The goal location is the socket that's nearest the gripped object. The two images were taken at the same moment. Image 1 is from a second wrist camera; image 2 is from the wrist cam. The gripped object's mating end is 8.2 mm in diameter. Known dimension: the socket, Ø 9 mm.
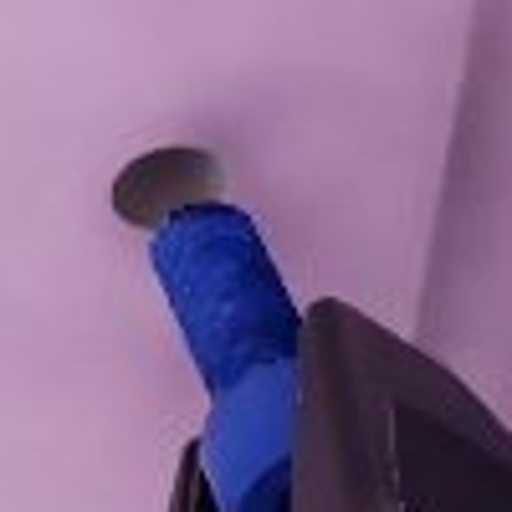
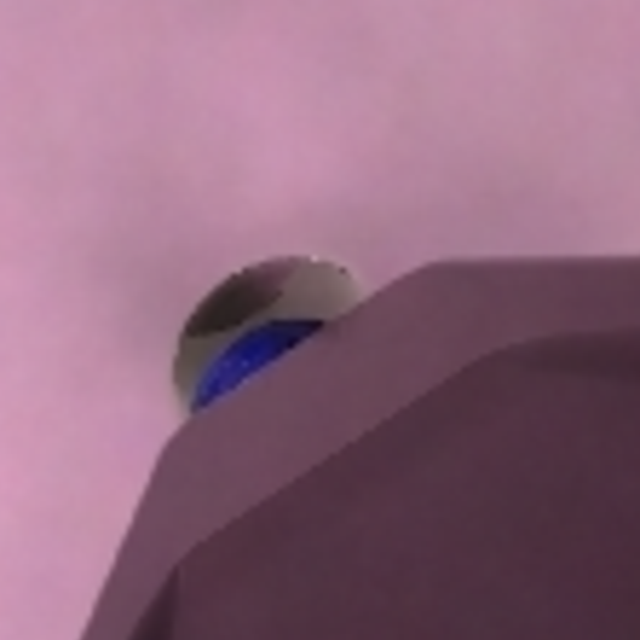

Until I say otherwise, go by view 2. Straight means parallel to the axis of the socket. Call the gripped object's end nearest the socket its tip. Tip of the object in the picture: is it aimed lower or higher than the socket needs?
lower
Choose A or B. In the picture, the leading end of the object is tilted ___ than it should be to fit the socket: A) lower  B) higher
A
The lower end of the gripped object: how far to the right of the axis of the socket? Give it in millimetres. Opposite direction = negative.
-1.7
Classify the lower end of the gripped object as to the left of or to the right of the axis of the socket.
left
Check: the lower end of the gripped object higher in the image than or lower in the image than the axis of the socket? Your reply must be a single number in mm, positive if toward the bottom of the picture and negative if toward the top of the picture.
-1.4
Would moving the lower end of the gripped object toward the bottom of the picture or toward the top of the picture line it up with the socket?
down
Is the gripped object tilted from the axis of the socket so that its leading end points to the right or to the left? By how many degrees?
right, 5°
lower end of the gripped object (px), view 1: [200, 239]
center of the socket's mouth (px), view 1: [170, 190]
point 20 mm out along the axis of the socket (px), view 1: [223, 386]
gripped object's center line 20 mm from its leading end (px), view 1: [285, 420]
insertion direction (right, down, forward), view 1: [-0.22, -0.75, 0.63]
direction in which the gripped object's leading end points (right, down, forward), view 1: [-0.32, -0.65, 0.69]
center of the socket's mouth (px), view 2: [283, 364]
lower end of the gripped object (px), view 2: [290, 416]
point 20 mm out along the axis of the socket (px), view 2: [431, 600]
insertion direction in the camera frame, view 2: [-0.32, -0.25, 0.91]
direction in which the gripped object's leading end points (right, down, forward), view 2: [-0.24, -0.14, 0.96]
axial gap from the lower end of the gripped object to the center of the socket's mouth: 7.3 mm
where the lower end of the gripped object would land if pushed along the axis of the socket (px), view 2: [244, 340]
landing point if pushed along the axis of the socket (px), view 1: [182, 171]
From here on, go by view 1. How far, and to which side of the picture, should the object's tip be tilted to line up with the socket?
7° to the right
